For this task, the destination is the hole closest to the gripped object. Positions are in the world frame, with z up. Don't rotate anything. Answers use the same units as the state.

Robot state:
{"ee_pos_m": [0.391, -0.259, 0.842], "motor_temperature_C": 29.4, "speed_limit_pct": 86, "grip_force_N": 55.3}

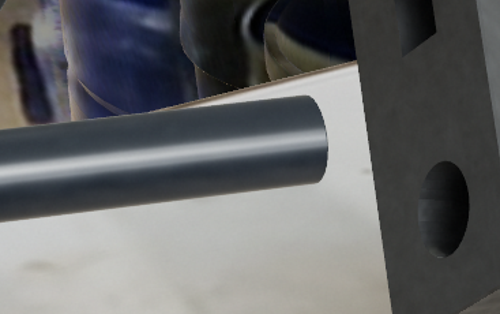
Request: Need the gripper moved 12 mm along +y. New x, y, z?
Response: [0.391, -0.247, 0.842]
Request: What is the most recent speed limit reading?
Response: 86%
